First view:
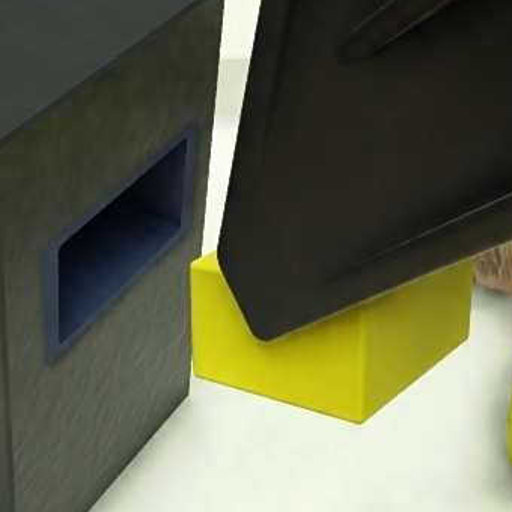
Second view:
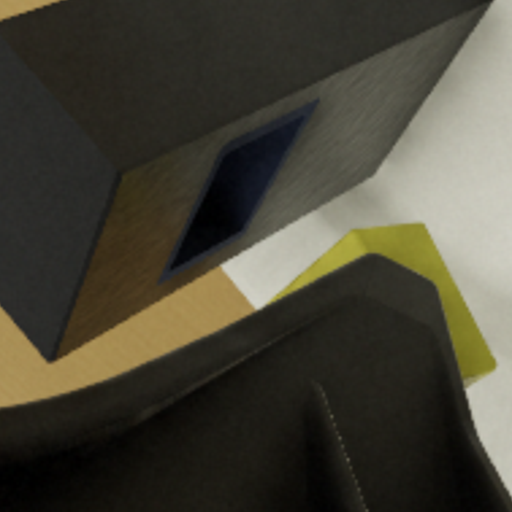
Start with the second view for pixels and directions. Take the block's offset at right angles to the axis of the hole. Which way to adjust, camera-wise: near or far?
Far.
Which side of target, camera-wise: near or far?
Near.
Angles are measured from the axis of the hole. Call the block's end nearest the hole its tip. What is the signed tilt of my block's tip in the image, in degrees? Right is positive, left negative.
15°
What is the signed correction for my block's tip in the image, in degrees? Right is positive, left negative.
-15°
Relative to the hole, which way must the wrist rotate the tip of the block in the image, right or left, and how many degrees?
Left, 15 degrees
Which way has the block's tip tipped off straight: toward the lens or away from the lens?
Away from the lens, by 6°.
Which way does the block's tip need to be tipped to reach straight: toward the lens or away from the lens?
Toward the lens, by 6°.
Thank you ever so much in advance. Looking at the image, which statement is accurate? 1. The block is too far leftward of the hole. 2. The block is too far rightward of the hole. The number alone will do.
2
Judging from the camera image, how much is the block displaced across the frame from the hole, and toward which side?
2.5 mm toward the right
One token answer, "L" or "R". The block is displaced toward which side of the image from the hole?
R
